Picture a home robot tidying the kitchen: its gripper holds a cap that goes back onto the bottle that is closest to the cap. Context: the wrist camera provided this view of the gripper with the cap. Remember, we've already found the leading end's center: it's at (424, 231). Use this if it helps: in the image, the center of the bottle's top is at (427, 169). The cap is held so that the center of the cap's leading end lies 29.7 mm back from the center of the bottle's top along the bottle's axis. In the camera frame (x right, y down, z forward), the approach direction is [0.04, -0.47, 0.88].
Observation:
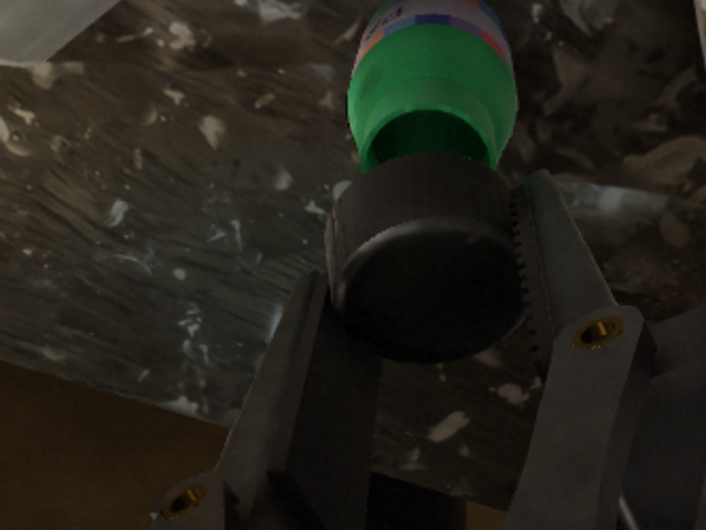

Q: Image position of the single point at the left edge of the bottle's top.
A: (358, 165)
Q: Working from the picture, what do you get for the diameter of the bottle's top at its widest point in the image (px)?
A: 138 px
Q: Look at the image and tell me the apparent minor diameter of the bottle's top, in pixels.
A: 127 px
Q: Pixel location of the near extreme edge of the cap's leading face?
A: (434, 151)
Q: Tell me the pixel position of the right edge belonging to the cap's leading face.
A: (521, 226)
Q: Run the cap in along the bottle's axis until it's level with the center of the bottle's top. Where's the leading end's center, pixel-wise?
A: (428, 169)
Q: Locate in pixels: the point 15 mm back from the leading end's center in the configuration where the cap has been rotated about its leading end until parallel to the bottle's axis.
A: (421, 269)
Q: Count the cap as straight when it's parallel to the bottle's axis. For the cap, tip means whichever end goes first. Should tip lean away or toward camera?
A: away
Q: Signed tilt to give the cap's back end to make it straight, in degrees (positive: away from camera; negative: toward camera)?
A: -16°
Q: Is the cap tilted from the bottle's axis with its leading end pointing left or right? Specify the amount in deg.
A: left, 9°
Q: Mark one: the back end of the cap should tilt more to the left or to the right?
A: left
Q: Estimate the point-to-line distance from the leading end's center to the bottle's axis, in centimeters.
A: 0.02 cm
